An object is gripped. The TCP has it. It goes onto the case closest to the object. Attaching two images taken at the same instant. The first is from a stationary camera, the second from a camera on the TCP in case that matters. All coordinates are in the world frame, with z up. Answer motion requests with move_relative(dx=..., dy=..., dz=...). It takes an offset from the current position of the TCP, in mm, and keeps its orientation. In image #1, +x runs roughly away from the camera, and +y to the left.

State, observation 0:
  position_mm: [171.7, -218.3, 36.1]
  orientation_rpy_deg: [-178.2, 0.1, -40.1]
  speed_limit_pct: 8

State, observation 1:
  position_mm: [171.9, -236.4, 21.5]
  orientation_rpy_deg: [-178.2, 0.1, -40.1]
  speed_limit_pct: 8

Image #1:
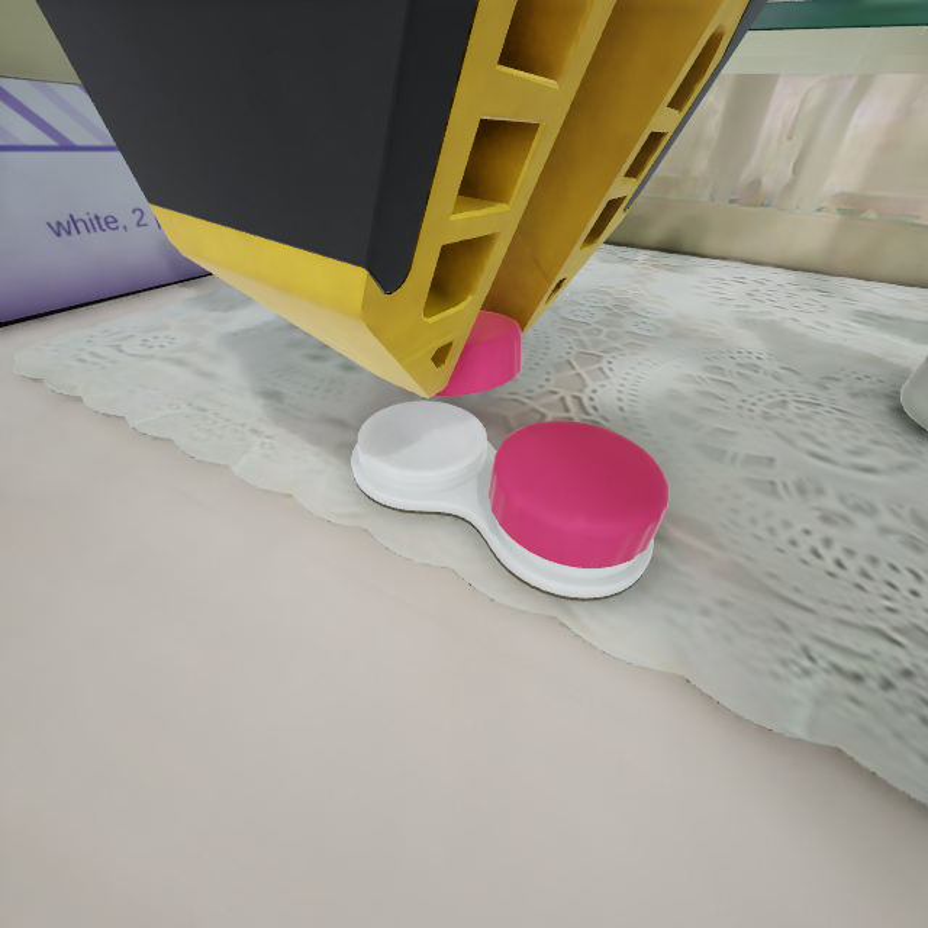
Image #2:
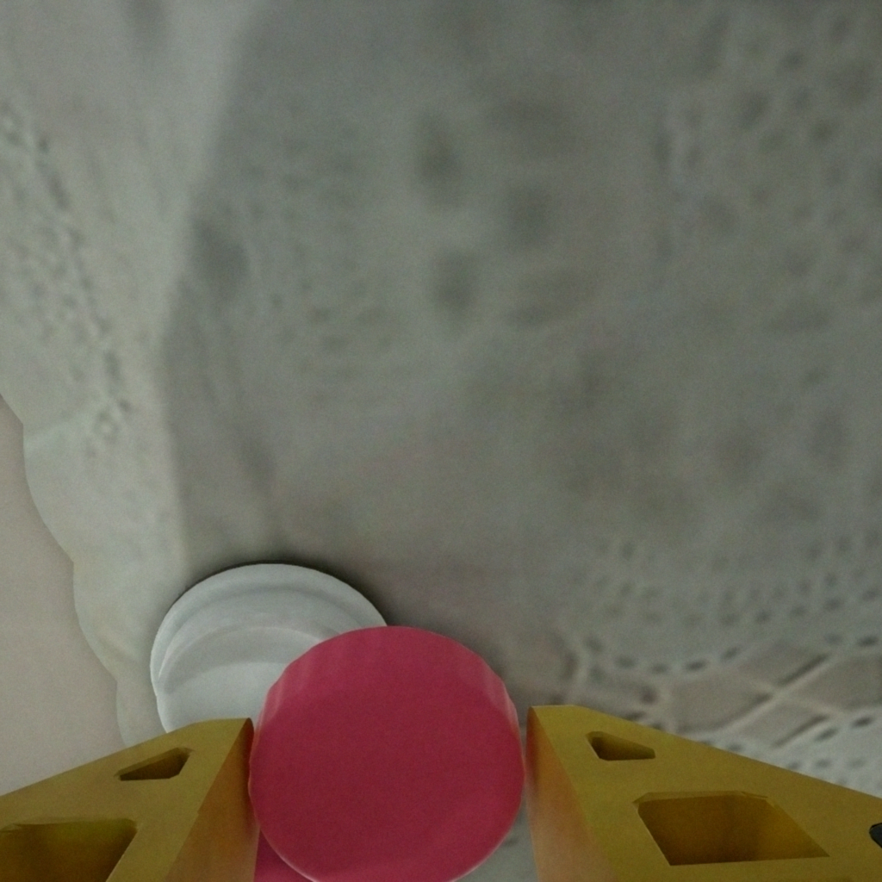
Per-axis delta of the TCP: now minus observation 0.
[0.2, -18.1, -14.6]
